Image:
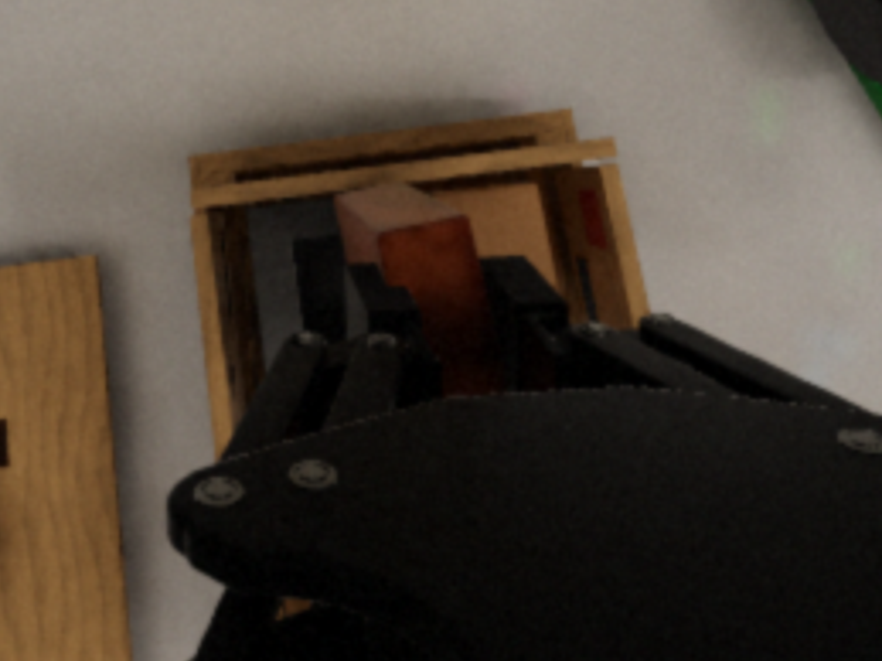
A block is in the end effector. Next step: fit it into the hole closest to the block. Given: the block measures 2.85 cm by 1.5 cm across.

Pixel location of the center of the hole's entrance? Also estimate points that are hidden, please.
(337, 309)
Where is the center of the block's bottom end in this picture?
(383, 258)
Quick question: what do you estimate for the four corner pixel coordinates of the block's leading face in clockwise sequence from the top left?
(332, 194), (402, 180), (434, 323), (362, 338)
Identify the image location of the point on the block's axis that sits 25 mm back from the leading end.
(404, 280)
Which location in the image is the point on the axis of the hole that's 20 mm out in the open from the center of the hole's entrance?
(341, 319)
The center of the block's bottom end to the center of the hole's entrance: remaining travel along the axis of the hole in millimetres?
Hard to tell from nearly end-on: probably 0 to 21 mm. A side view would help.
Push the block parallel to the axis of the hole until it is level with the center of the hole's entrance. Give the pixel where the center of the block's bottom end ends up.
(380, 256)
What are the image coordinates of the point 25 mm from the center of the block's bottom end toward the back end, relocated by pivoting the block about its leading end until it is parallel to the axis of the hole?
(393, 265)
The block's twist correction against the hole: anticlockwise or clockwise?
The twist correction is clockwise.
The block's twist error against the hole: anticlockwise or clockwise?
The twist error is anticlockwise.
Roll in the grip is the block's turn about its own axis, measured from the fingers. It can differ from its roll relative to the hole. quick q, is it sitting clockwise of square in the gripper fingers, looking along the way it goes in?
no
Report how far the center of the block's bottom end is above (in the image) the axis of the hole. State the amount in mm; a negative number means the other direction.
+10.5
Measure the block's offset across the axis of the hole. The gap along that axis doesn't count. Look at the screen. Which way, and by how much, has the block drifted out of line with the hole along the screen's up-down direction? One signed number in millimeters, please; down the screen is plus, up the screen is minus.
-10.5 mm
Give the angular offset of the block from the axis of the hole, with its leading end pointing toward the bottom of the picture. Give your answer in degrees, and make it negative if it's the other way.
-6
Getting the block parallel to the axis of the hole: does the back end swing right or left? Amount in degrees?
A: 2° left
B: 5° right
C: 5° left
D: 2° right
C
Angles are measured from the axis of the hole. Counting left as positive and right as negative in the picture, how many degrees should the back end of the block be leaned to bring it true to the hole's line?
5°
